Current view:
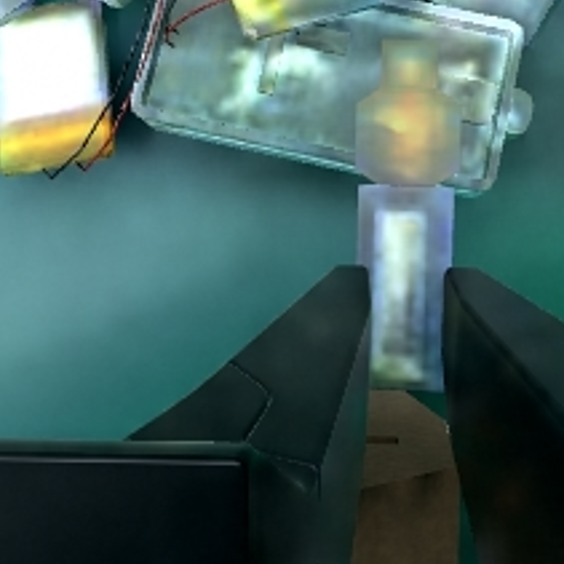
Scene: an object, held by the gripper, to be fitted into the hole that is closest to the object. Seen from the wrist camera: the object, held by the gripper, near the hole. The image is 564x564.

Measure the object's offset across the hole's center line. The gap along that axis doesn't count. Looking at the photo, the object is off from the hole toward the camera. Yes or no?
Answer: Yes
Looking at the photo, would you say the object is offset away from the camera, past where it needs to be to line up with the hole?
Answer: No
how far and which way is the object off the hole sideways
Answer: 6.6 mm right
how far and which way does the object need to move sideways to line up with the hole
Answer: 6.6 mm left
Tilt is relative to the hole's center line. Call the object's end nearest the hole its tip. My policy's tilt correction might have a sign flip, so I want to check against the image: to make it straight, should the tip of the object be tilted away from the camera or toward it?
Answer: The tip should be tilted away from the camera.
